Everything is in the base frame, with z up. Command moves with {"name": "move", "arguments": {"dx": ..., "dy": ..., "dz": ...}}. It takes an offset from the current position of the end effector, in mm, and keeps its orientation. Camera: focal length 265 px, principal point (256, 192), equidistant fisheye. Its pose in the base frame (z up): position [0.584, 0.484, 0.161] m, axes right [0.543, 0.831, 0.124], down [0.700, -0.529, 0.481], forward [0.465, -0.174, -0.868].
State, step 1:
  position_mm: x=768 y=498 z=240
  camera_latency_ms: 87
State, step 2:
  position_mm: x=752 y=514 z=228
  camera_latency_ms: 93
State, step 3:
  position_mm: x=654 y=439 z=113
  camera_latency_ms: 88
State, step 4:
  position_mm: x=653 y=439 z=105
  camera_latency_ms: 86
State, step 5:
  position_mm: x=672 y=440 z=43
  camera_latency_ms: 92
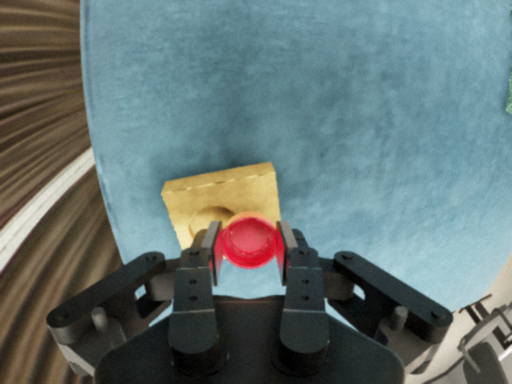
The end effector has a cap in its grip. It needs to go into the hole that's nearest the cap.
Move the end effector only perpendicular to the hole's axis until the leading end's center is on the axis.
{"name": "move", "arguments": {"dx": -6, "dy": -22, "dz": 0}}
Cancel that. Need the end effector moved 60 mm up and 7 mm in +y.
{"name": "move", "arguments": {"dx": 0, "dy": 7, "dz": 60}}
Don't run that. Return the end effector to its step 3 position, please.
{"name": "move", "arguments": {"dx": -18, "dy": -1, "dz": 70}}
